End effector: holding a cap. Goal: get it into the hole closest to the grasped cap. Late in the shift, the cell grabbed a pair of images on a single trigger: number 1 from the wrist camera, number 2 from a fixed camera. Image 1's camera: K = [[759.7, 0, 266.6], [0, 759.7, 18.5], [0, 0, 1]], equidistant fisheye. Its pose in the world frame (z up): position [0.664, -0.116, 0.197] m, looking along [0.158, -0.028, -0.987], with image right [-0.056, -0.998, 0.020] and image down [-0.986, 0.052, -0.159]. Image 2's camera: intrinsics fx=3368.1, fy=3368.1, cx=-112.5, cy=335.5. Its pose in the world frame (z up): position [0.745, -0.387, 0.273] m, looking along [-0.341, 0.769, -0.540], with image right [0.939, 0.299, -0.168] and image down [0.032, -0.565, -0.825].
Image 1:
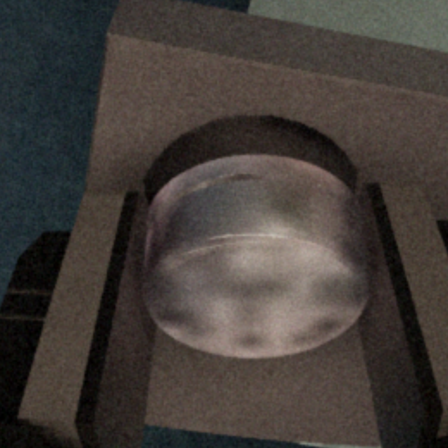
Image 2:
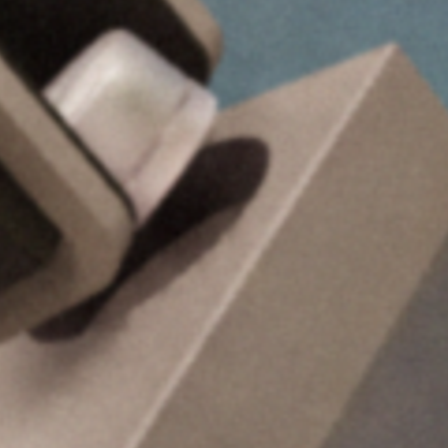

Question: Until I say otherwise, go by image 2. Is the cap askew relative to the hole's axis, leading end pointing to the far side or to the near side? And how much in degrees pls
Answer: Near side, 8°

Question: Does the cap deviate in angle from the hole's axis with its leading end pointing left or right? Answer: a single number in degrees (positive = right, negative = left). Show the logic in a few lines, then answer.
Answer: Leading end at (124, 207)
10 mm back along its center line: (48, 142)
If it were straight, that would be at (64, 132)
The difference has a component of 19.0 px left
At about 10.18 px/mm, that's 19.0 / 10.18 = 1.9 mm
Its rear end leans asin(1.9 / 10) = 11° that way, so its leading end points right
Answer: 11

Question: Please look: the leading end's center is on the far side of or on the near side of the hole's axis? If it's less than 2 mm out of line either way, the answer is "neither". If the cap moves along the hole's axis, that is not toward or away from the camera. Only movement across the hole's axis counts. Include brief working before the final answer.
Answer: Image 2: leading end at (124, 207), hole at (145, 238)
Image 1: leading end at (254, 229), hole at (252, 214)
Let g be the gap along the axis, d the offset away from image 2's camera, and s the offset to the right in image 2
s ≈ 0.3 mm
In image 2 it looks 3.7 mm out along the axis: 0.95 g + 0.32 d = 3.7
In image 1 it looks 0.2 mm across the axis (right is positive): -0.85 d - 0.53 s = 0.2
Solving: g = 4.0 mm, d = -0.4 mm
Answer: neither
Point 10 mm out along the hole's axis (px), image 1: (254, 261)
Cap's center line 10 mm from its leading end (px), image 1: (256, 292)
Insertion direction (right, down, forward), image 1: [-0.05, -0.36, 0.93]
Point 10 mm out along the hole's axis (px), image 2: (85, 163)
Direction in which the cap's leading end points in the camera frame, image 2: [0.76, 0.63, 0.14]
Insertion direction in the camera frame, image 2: [0.62, 0.73, 0.29]
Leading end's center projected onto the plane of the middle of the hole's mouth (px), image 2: (149, 237)
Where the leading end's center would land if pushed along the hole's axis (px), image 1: (253, 211)
